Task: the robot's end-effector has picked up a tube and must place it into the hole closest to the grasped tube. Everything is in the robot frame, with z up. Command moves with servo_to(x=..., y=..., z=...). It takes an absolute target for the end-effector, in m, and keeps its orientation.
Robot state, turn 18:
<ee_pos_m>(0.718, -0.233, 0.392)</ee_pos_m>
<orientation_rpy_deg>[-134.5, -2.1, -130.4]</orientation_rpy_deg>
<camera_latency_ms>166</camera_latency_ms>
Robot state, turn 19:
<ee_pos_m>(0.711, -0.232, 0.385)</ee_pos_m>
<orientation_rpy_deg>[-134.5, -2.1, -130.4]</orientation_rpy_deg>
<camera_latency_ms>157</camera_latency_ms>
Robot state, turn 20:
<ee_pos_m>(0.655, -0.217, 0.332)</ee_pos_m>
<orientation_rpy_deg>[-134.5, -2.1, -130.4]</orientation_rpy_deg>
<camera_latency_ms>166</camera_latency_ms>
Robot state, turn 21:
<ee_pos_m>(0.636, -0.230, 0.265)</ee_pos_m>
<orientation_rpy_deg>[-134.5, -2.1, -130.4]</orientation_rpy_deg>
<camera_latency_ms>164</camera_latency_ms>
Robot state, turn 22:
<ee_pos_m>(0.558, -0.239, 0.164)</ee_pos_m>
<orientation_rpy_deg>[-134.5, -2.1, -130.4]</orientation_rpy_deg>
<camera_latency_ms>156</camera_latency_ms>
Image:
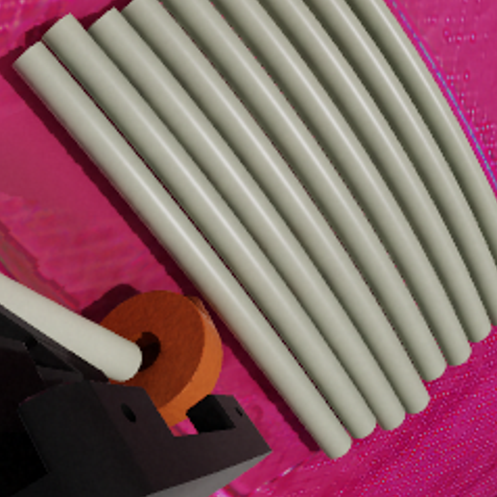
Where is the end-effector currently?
(0.558, -0.239, 0.164)
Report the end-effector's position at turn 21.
(0.636, -0.230, 0.265)
